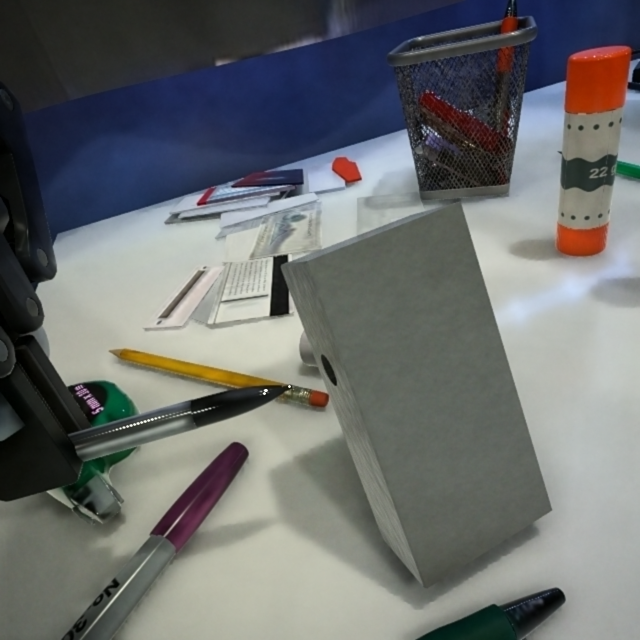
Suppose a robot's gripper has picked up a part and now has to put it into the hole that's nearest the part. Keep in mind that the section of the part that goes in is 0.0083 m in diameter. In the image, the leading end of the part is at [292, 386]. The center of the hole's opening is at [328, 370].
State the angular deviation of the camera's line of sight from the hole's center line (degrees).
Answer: 77 deg
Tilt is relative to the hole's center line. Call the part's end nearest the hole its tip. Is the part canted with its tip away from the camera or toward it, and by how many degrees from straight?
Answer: Tip toward the camera, 11°
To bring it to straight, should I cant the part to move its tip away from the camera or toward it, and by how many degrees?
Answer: Tip away from the camera, 11°
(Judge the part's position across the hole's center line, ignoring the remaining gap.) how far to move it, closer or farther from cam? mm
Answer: closer, 6 mm
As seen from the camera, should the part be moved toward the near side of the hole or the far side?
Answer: near
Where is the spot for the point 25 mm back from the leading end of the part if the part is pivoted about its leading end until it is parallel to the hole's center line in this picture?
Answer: [209, 424]
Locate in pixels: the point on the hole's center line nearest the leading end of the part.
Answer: [295, 385]
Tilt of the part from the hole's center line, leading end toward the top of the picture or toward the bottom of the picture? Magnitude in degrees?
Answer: Down, 9 deg
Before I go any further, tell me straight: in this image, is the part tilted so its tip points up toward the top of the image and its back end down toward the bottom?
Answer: No
